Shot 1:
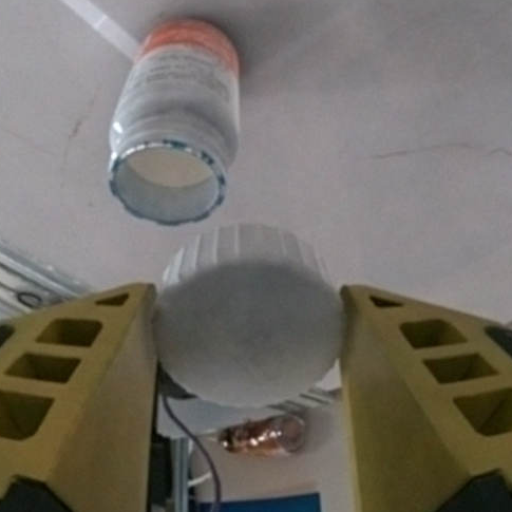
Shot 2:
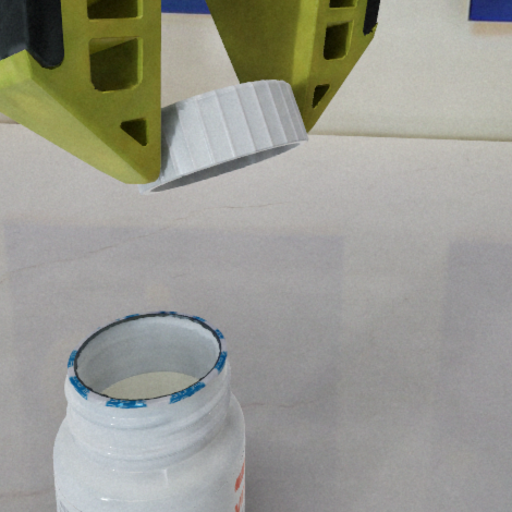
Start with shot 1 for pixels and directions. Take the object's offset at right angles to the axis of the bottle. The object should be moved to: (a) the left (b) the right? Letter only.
a

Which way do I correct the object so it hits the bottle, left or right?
left

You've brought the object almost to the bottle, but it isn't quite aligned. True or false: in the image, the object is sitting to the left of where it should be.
False

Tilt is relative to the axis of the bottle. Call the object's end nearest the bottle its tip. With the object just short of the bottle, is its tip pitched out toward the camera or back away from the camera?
Back away from the camera

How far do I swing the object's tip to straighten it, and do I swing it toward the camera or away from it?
27°, toward the camera

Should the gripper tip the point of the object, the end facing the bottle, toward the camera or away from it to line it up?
Toward the camera

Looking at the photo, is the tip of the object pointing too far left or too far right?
It's pointing too far right.

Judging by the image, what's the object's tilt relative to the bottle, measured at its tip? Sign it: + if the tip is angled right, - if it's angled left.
3°

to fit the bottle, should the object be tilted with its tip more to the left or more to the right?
left
